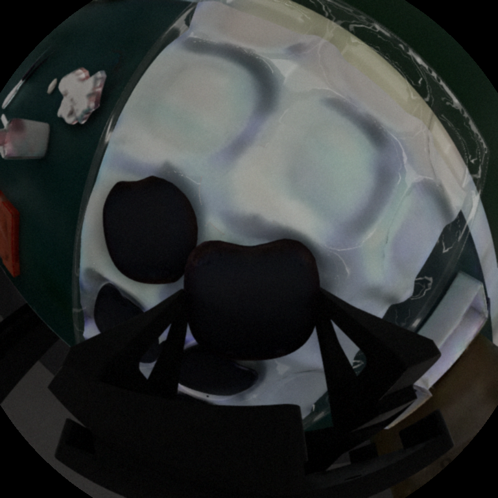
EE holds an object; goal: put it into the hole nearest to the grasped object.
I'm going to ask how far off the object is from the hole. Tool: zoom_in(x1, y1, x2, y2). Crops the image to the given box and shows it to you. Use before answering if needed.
zoom_in(140, 130, 400, 390)
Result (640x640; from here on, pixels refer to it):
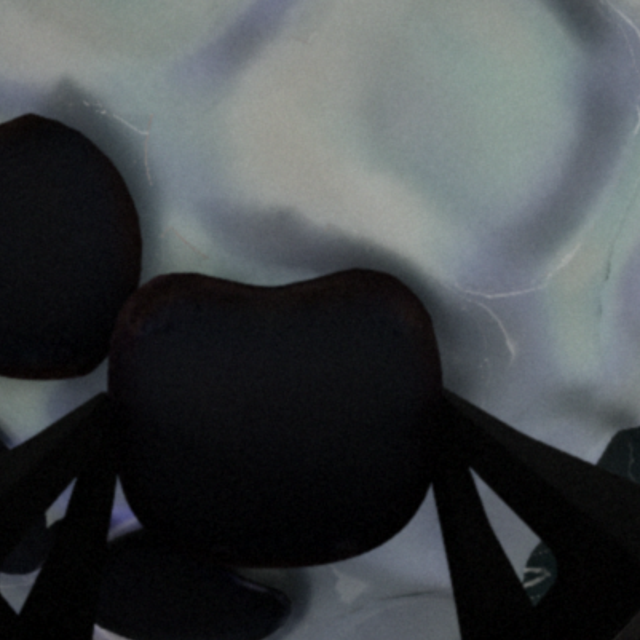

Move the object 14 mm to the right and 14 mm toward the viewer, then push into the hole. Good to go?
Not yet. That move goes the wrong way. Swing the object's tail end 9.0° away from the viewer, pivoting on its leading end. Move the object 14 mm to the right and 14 mm away from the viewer. Then guide it straight in.
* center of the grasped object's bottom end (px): [272, 426]
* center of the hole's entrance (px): [327, 422]
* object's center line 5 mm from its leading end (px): [272, 434]
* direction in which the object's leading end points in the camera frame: [0.02, -0.14, 0.99]

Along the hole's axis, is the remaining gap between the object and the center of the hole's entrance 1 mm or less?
no
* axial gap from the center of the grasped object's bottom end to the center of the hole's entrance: 21 mm
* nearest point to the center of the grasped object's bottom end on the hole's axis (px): [336, 467]
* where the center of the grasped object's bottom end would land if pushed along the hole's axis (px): [272, 384]
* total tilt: 9.0°
